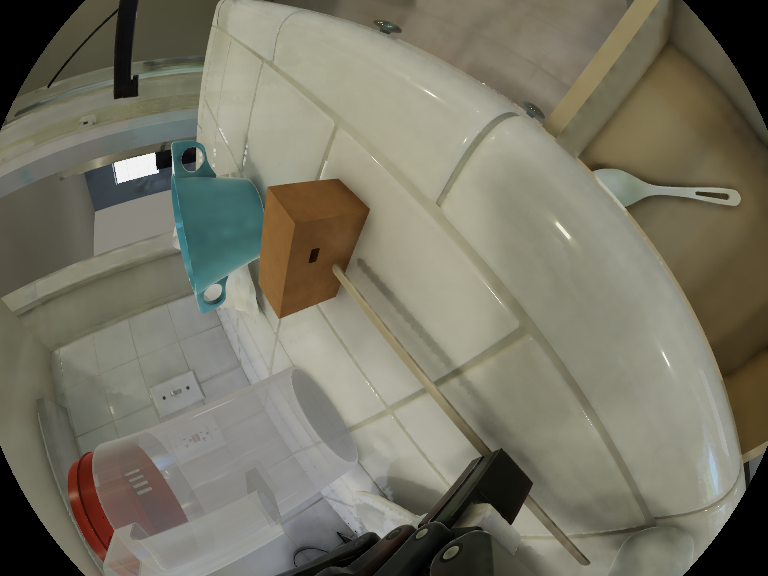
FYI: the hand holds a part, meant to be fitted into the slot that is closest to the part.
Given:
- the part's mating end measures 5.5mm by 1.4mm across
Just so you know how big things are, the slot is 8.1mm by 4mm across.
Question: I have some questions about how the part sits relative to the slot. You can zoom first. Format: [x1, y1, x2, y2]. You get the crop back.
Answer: [280, 220, 380, 320]
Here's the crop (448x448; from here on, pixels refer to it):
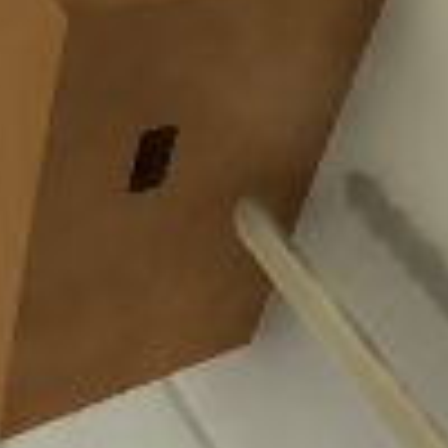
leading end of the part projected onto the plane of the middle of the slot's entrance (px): (223, 185)
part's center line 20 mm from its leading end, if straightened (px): (360, 357)
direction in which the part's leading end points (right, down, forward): [-0.60, -0.71, 0.36]
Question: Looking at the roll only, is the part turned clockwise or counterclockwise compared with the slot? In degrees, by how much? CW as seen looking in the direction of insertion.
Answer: Unclear from this view: probably between 6° clockwise and 26° counterclockwise. I'd look again from closer, or from another side.
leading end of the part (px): (241, 207)
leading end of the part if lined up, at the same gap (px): (170, 183)
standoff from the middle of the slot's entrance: 0.0032 m
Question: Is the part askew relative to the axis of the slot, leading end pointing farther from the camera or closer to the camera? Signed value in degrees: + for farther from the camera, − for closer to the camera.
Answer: 1
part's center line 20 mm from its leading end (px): (358, 357)
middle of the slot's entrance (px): (152, 160)
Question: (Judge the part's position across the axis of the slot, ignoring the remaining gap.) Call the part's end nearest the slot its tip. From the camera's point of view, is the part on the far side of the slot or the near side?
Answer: The far side
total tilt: 1°
